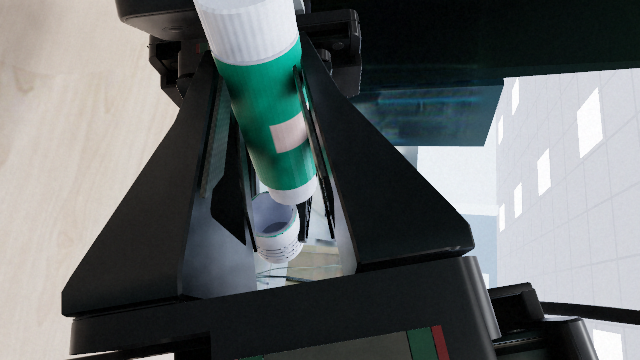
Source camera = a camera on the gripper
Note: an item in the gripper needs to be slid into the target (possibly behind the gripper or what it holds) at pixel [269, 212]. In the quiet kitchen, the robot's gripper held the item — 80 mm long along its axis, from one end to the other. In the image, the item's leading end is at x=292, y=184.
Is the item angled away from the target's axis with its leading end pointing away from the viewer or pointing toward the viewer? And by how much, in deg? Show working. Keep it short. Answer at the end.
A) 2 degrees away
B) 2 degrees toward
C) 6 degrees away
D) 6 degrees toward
Leading end at x=292, y=184
50 mm back along its center line: x=266, y=85
If it were straight, that would be at x=269, y=88
The difference has a component of 3.9 px away from the viewer
At about 2.19 px/mm, that's 3.9 / 2.19 = 1.8 mm
Its back end leans asin(1.8 / 50) = 2° that way, so its leading end points toward the viewer
So: B
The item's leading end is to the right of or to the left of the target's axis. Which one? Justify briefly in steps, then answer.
Leading end at x=292, y=184, target at x=269, y=212
Gap along the axis ≈ 19.8 mm
Pushed straight in, it lands at x=298, y=210
Its miss has a component of 28.5 px to the right
Scale that way ≈ 2.25 px/mm
Offset = 28.5 / 2.25 = 12.7 mm
So: right
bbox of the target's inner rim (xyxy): [245, 192, 293, 233]
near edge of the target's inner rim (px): x=274, y=232
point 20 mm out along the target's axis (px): x=260, y=187
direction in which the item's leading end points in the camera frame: [0.10, 0.61, 0.79]
